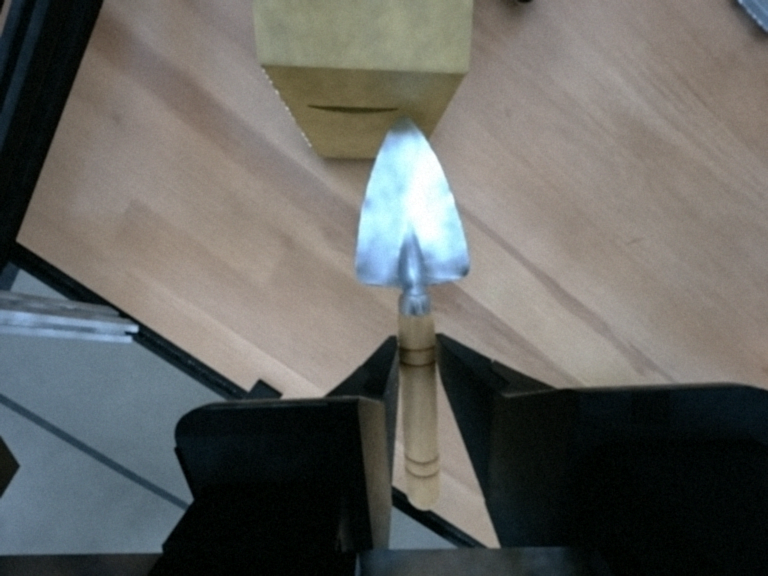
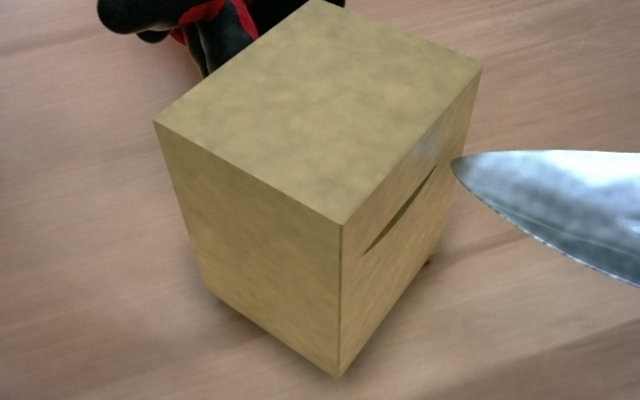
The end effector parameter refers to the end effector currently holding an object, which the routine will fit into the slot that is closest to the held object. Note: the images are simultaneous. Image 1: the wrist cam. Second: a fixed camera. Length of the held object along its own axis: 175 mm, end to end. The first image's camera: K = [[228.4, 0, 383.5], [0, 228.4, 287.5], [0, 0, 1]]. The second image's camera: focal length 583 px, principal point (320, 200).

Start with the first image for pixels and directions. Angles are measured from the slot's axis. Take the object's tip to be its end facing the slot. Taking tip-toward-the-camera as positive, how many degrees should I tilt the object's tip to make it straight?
7 degrees
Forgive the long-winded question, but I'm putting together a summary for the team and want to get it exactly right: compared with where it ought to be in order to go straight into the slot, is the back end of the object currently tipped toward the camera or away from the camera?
Toward
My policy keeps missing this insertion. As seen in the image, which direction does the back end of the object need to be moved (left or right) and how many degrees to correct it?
Left, 3 degrees
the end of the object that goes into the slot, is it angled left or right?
left
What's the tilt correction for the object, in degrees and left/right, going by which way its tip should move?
3° right
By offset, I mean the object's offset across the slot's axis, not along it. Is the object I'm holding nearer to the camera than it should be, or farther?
It's nearer than it should be.
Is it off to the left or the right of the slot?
right
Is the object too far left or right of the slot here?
right
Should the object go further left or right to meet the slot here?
left
